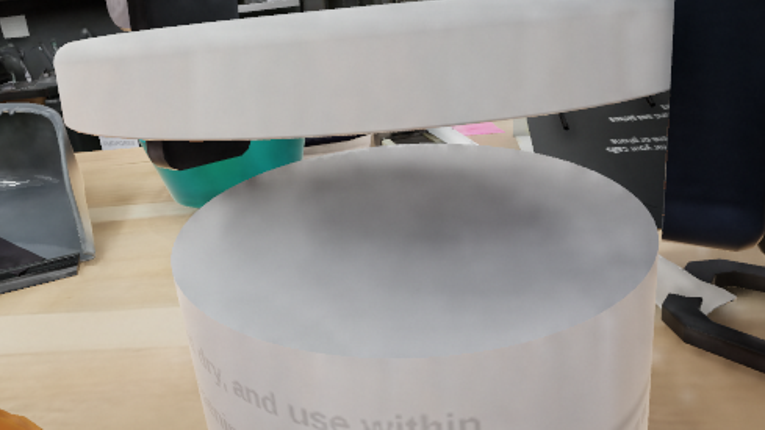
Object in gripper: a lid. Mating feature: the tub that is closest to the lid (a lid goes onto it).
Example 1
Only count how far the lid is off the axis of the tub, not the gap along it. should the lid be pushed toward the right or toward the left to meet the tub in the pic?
toward the right

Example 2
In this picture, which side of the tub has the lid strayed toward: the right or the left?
It has strayed toward the left.

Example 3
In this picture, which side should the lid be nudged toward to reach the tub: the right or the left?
It should be nudged toward the right.

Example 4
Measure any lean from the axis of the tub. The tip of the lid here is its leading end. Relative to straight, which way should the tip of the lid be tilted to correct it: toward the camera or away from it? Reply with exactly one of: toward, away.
away

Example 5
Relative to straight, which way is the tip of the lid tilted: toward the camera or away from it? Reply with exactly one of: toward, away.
toward

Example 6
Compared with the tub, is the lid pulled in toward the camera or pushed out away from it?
Pulled in

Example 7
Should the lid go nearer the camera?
No
